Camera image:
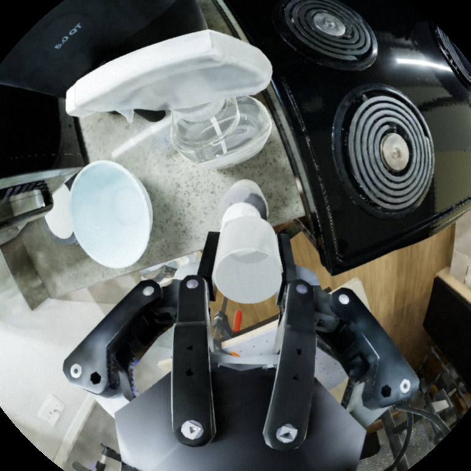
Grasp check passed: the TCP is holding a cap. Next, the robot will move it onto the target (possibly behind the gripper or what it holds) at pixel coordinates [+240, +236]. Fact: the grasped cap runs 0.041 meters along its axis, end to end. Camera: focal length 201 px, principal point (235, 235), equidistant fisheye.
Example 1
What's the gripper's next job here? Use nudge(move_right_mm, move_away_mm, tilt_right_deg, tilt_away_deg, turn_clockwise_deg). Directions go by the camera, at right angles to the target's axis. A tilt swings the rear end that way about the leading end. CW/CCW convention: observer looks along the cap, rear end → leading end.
nudge(-6.0, -1.5, 0, -5, 0)

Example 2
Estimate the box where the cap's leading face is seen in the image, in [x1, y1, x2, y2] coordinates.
[221, 215, 276, 264]

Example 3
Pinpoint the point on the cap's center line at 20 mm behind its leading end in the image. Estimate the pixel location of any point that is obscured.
(248, 257)

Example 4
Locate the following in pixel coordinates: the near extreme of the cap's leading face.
(251, 215)

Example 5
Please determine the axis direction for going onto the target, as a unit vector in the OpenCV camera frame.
[0.07, -0.33, 0.94]

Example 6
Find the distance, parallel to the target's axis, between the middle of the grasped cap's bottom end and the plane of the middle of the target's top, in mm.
4.4 mm

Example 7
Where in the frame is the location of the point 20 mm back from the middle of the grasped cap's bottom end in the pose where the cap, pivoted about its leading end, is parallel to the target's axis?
(248, 254)

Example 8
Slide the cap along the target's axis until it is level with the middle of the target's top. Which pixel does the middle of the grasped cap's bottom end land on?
(248, 239)
